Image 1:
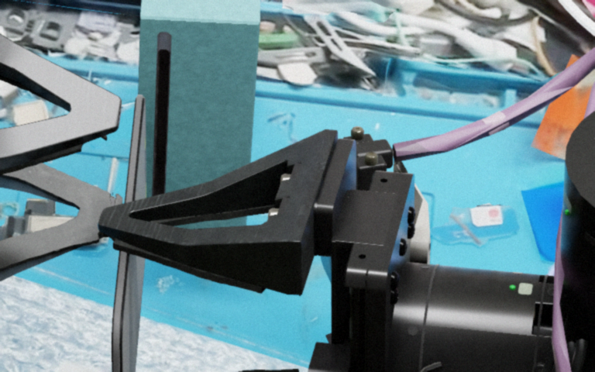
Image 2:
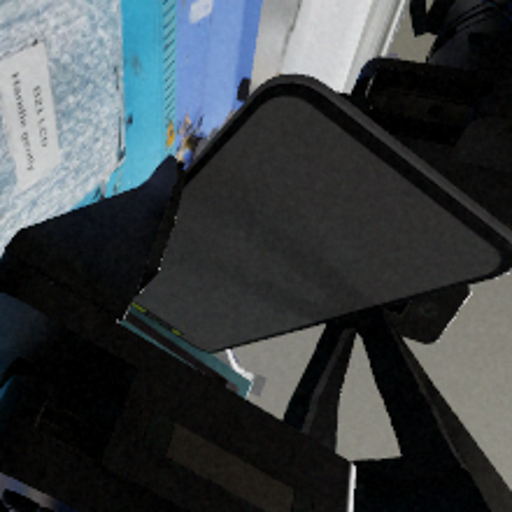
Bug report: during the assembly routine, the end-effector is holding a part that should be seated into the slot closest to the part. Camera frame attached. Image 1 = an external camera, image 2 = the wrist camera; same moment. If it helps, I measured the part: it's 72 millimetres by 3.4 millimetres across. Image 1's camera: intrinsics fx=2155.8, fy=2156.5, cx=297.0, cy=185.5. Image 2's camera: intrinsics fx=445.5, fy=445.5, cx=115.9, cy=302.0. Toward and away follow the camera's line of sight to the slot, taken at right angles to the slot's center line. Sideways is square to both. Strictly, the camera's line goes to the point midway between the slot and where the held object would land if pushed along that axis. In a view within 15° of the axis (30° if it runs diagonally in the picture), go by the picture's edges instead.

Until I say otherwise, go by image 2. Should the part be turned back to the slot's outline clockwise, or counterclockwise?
clockwise
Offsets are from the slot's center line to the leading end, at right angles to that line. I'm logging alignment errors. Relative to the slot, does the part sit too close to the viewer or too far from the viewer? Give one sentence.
It sits too close to the viewer.
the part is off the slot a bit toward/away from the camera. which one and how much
toward, 2 mm
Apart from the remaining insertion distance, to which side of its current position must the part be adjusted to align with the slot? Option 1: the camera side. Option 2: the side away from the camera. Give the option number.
2
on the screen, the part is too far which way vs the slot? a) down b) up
b
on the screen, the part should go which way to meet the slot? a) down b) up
a
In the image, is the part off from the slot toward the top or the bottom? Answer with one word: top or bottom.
top
